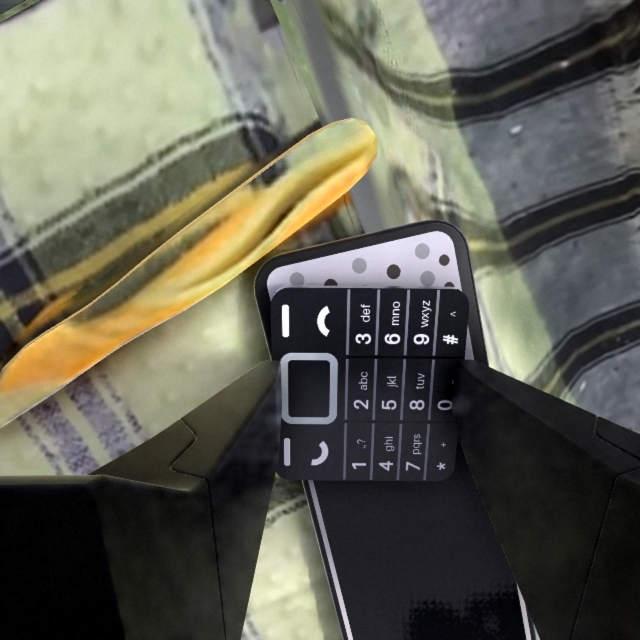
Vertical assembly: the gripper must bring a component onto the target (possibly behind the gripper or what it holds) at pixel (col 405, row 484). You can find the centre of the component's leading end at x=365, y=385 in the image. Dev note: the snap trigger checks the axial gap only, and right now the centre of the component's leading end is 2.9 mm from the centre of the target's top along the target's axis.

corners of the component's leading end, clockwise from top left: x=271, y=284, x=467, y=286, x=450, y=474, x=275, y=473
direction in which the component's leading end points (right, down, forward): [0.00, -0.27, 0.96]
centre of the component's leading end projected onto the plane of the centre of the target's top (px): x=364, y=381
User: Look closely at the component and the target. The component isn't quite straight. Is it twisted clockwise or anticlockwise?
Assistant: clockwise
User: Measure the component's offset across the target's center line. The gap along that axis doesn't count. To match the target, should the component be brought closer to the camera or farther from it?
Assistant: Farther
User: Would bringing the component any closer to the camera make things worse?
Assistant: Yes
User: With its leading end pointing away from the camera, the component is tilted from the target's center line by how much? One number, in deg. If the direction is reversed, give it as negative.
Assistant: -5
